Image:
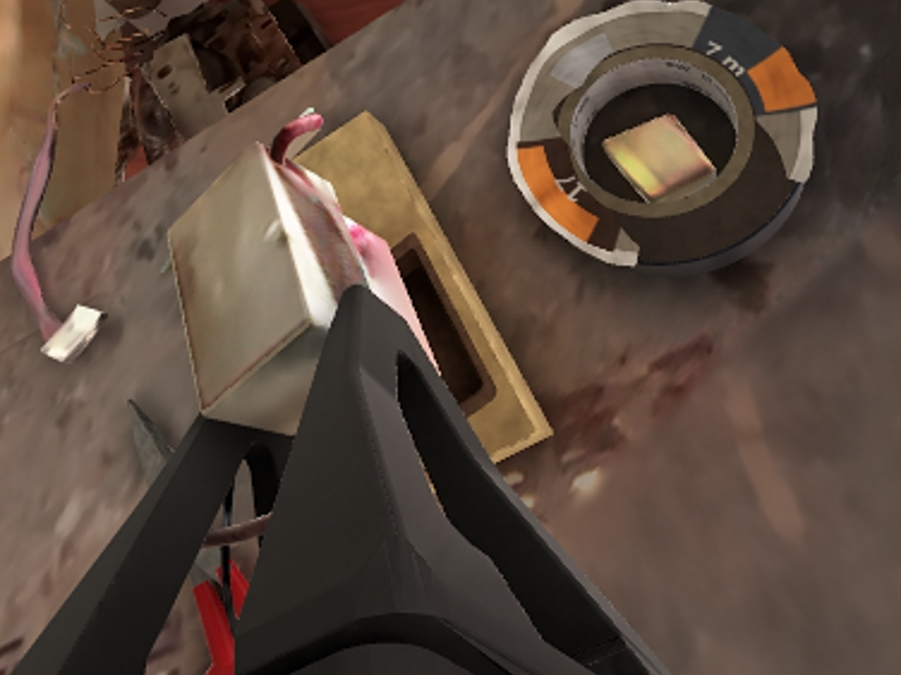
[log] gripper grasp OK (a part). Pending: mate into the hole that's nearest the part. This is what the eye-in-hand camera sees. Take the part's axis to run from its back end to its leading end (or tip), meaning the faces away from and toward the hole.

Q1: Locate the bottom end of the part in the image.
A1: (378, 333)
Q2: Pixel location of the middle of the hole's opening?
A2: (409, 341)
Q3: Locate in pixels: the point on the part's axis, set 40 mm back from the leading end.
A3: (257, 291)
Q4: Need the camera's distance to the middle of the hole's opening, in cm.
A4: 20.2 cm
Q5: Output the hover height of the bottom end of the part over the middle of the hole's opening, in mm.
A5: 18.7 mm
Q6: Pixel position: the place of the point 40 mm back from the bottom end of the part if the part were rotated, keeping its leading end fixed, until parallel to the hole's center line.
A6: (292, 309)
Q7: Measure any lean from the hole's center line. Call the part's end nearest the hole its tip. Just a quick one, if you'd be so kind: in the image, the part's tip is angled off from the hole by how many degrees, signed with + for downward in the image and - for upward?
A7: +2°
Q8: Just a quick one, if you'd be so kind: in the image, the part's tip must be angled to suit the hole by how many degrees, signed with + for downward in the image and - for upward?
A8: -2°
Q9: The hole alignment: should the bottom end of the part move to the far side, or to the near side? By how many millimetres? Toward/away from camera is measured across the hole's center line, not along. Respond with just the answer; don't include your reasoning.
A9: Near side, 0.4 mm
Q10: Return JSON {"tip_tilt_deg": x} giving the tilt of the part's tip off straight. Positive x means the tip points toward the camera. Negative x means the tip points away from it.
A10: {"tip_tilt_deg": 13}
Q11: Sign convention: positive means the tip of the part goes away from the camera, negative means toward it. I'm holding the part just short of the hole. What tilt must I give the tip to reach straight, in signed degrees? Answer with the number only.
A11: 13
